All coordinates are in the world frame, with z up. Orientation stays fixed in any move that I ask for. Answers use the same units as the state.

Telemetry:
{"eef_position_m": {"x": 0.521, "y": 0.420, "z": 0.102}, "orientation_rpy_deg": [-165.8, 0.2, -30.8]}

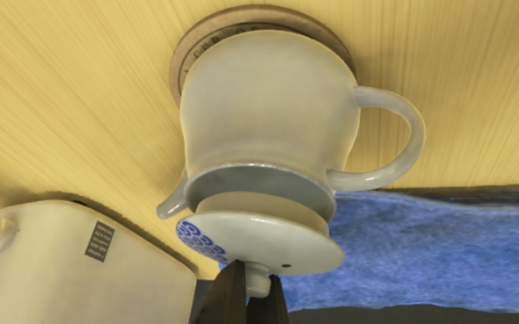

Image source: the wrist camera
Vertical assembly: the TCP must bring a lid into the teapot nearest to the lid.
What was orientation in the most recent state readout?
[-165.8, 0.2, -30.8]
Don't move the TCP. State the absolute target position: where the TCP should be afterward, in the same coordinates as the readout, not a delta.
{"x": 0.521, "y": 0.420, "z": 0.102}
